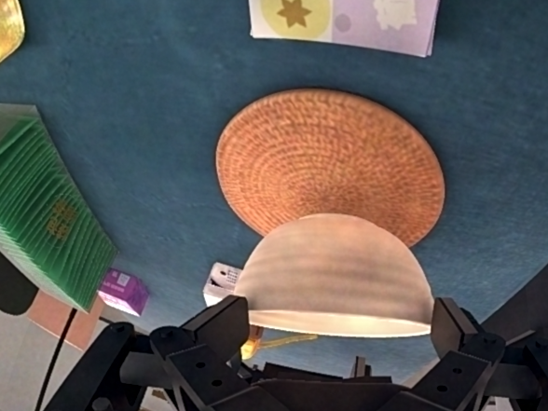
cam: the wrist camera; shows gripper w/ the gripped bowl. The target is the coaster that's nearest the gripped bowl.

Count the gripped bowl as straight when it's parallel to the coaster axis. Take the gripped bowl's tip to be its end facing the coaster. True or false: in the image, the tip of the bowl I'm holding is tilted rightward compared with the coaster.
False
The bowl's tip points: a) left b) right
a
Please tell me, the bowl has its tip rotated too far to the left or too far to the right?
Too far to the left.
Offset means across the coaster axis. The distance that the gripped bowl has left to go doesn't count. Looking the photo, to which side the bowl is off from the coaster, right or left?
Right
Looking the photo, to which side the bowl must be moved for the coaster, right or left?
Left
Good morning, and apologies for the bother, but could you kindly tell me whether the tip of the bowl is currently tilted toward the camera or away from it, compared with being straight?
Toward
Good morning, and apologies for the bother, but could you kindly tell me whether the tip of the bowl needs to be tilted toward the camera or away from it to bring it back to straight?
Away
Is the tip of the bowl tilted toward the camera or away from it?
toward
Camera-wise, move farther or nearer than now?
Farther
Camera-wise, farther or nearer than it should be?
Nearer
